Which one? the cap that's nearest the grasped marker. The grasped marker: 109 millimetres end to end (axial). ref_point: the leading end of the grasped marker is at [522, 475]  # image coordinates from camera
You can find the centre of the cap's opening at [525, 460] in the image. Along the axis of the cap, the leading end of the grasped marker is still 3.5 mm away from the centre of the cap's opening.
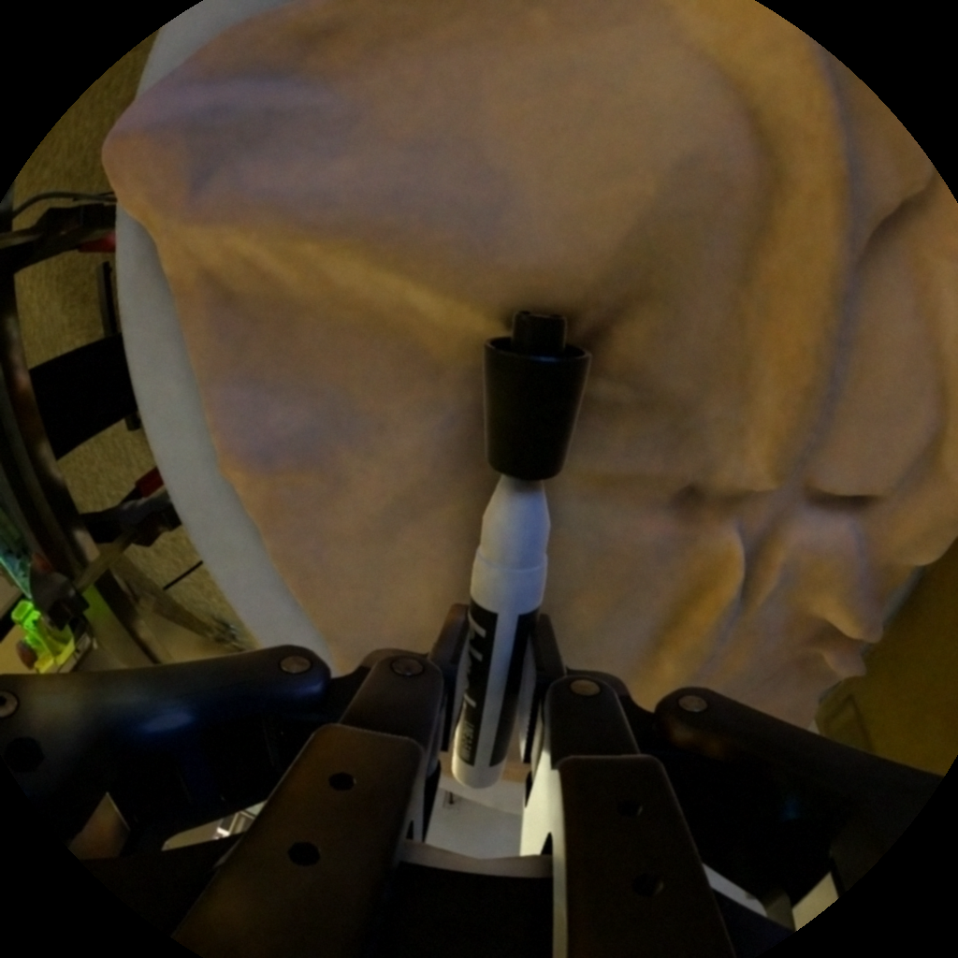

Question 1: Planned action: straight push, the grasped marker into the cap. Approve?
No. Swing the grasped marker's tail end 14.6 degrees further from the camera, pivoting on its leading end. Then guide it straight in.
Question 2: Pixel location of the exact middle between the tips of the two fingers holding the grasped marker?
[498, 642]
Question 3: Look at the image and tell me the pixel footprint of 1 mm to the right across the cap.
5.0
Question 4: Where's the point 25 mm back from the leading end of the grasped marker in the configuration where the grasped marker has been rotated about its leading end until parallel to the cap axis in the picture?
[510, 564]
